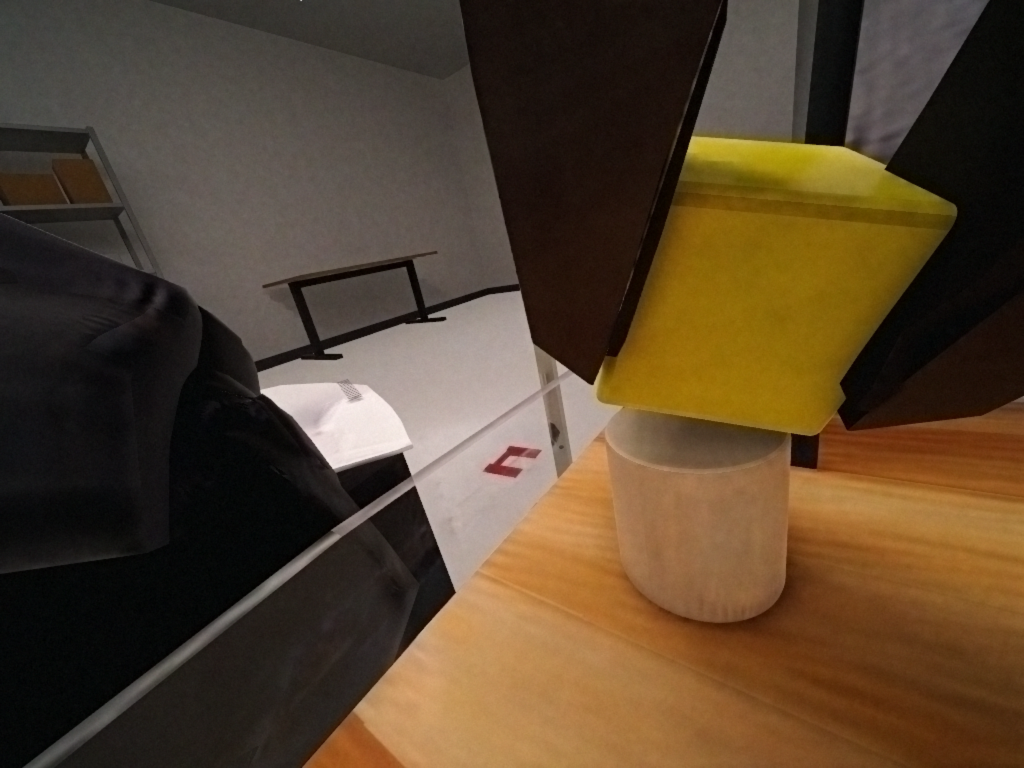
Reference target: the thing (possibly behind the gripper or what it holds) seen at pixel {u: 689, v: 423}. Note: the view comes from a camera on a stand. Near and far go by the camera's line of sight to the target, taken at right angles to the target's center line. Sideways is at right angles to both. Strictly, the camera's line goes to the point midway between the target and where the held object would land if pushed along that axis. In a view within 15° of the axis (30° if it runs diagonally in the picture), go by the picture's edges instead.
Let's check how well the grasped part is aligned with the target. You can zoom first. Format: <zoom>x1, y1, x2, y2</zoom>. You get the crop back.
<zoom>420, 50, 970, 600</zoom>
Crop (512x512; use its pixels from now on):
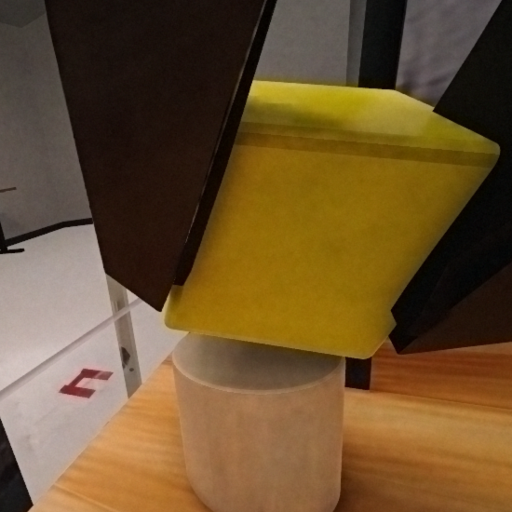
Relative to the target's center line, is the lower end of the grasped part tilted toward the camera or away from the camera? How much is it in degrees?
Away, 17 degrees
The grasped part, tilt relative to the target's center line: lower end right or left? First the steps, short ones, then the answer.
Lower end at (248, 287)
20 mm back along its center line: (295, 173)
If it were straight, that would be at (242, 167)
The difference has a component of 51.2 px right
At about 7.63 px/mm, that's 51.2 / 7.63 = 6.7 mm
Its top leans asin(6.7 / 20) = 20° that way, so its lower end points left
So: Left
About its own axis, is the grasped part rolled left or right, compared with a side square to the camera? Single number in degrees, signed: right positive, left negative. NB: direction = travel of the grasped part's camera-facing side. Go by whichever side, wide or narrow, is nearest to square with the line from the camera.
19
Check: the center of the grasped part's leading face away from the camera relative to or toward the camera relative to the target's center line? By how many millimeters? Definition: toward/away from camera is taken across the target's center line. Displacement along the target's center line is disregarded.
Away, 0.5 mm
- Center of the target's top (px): (250, 347)
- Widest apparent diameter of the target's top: 174 px
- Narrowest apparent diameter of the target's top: 74 px
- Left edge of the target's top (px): (171, 348)
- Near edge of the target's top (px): (252, 391)
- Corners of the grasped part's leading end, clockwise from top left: (167, 235), (313, 253), (370, 365), (162, 332)
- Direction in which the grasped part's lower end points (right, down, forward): [-0.03, 0.75, 0.66]
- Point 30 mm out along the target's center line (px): (241, 178)
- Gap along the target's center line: 11.6 mm
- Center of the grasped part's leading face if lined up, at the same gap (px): (247, 288)
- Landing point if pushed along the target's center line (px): (251, 346)
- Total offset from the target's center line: 0.6 mm
